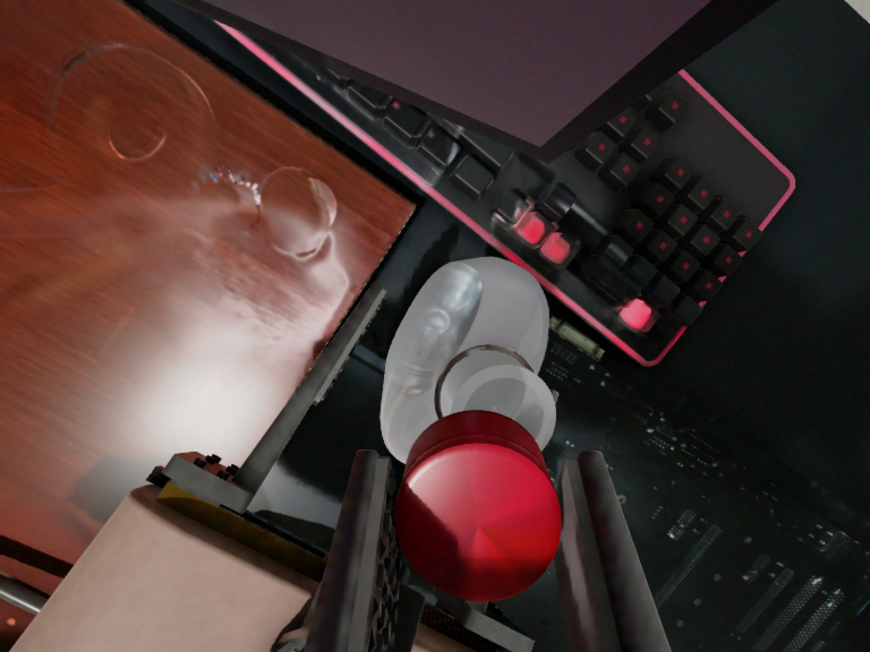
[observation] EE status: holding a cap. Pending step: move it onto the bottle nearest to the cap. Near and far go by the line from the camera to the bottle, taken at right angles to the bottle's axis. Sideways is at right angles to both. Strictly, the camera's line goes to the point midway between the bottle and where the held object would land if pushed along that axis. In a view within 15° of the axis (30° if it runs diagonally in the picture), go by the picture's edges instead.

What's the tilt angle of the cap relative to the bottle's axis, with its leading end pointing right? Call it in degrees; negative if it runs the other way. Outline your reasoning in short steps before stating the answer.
Leading end at (475, 479)
10 mm back along its center line: (476, 502)
If it were straight, that would be at (485, 502)
The difference has a component of 7.6 px left
At about 5.23 px/mm, that's 7.6 / 5.23 = 1.5 mm
Its rear end leans asin(1.5 / 10) = 9° that way, so its leading end points right
Answer: 9
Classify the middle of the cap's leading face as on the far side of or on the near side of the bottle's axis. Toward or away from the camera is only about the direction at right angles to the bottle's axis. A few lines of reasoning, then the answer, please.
Leading end at (475, 479), bottle at (503, 418)
Gap along the axis ≈ 8.4 mm
Pushed straight on, it lands at (469, 462)
Its miss has a component of 20.9 px to the far side
Scale that way ≈ 4.09 px/mm
Offset = 20.9 / 4.09 = 5.1 mm
Answer: far side
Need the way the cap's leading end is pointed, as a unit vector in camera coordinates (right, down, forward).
[0.07, -0.12, 0.99]
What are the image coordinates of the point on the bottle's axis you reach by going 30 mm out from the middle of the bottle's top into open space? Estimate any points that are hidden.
(549, 475)
